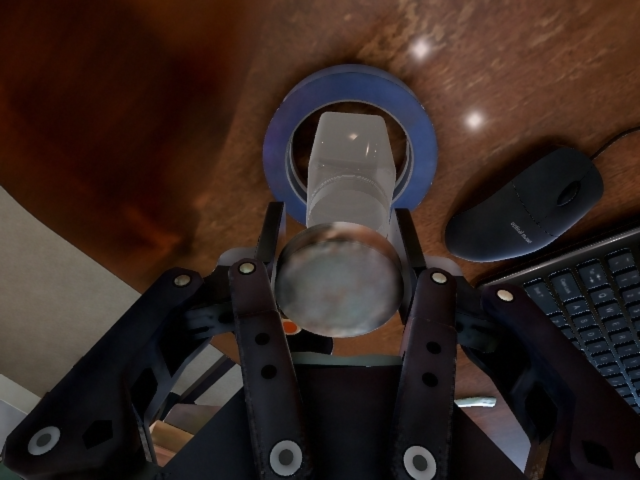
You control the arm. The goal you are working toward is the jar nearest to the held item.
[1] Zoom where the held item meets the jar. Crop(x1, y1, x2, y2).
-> crop(270, 150, 470, 350)
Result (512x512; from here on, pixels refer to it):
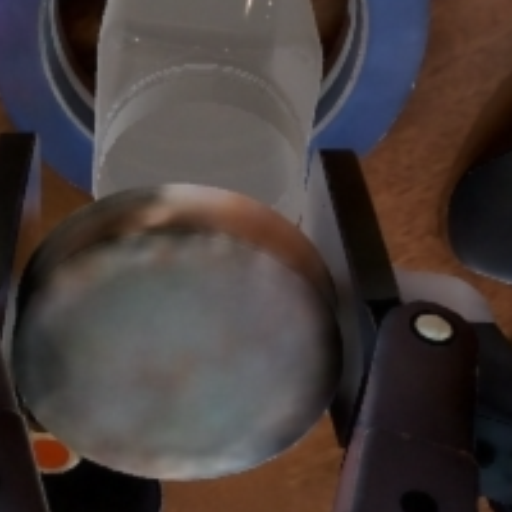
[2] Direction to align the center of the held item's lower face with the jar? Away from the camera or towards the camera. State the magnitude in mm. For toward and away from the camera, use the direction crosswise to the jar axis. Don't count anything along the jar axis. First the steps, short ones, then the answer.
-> Leading end at (175, 318), jar at (200, 196)
Gap along the axis ≈ 36.6 mm
Pushed straight on, it lands at (182, 182)
Its miss has a component of 13.0 px towards the camera
Scale that way ≈ 4.86 px/mm
Offset = 13.0 / 4.86 = 2.7 mm
=> 2.7 mm away
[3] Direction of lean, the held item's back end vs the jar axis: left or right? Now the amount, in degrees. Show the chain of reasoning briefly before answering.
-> Leading end at (175, 318)
10 mm back along its center line: (174, 366)
If it were straight, that would be at (173, 367)
The difference has a component of 1.1 px right
At about 7.53 px/mm, that's 1.1 / 7.53 = 0.1 mm
Its back end leans asin(0.1 / 10) = 1° that way, so its leading end points left
=> 1° right
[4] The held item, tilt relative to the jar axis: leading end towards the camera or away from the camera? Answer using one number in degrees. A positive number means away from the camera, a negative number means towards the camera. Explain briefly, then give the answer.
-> If it were straight, the held item would be seen about 40° from end-on
It's seen about 39° from end-on
Its back end leans 40 - 39 = 1° towards the camera, so its leading end points away from the camera
=> 1
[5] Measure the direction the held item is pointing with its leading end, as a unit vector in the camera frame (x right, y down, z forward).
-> [0.06, -0.56, 0.83]
